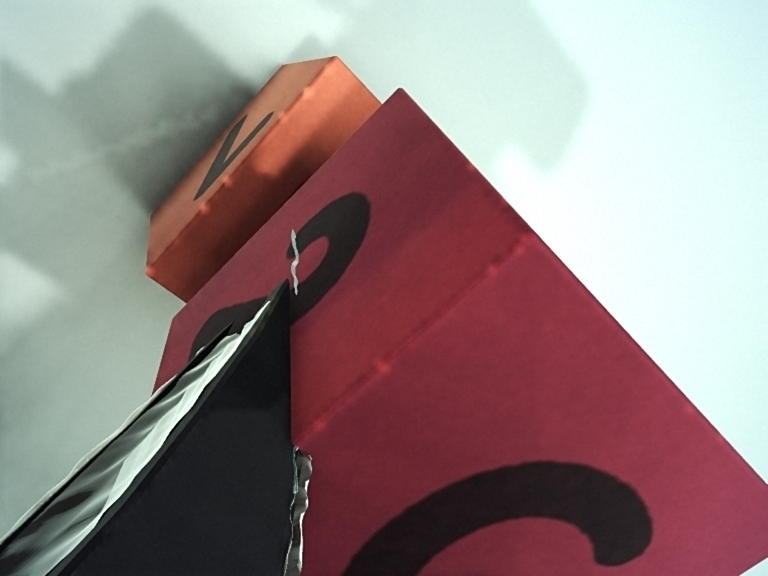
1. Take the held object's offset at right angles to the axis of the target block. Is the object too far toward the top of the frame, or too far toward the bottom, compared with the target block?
Too far toward the bottom

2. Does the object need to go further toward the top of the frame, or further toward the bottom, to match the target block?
Further toward the top

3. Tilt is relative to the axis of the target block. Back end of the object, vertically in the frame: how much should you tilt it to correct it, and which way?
11°, up

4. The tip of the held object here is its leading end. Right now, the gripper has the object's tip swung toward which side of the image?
Right

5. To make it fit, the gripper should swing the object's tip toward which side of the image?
Left

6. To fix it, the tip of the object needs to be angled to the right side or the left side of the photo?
It needs to be angled to the left side.

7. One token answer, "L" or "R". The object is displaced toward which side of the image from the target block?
R

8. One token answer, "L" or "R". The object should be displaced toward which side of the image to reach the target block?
L
